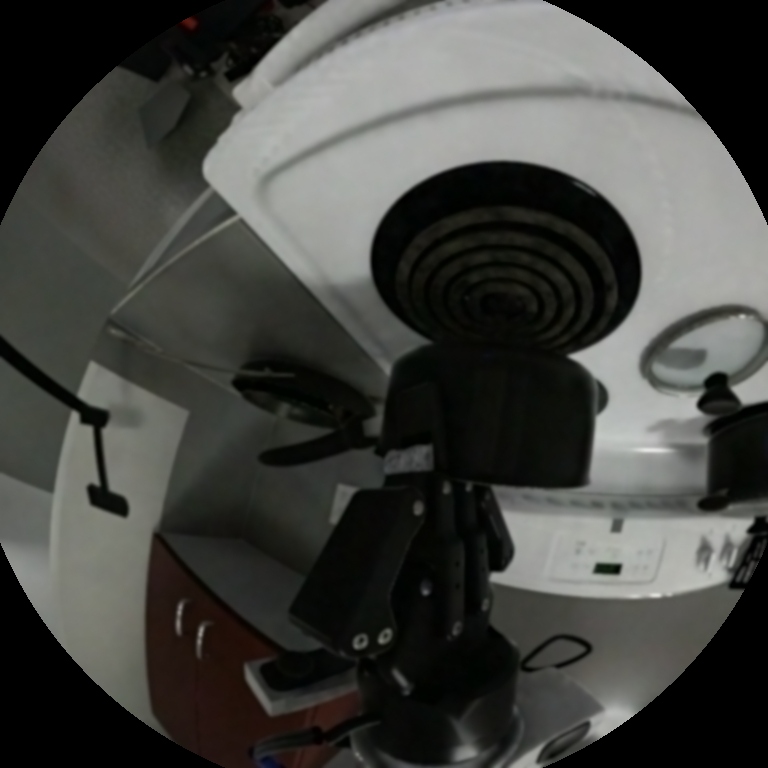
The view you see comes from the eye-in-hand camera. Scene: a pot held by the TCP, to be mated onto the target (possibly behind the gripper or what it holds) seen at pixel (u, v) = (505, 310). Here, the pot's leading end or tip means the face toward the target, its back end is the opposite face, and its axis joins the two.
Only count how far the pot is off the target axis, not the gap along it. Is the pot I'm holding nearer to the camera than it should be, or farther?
It's farther than it should be.

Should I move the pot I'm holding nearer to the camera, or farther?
I should move it nearer.

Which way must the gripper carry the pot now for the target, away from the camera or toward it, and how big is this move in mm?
Toward the camera, 14.0 mm.

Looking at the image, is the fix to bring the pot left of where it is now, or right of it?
The fix is to bring it right.

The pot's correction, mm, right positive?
4.7 mm

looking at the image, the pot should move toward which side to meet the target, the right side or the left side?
the right side

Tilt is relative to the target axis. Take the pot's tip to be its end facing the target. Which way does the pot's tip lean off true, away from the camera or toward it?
Toward

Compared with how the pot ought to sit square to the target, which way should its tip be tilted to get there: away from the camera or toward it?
Away from the camera

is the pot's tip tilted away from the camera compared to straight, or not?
no
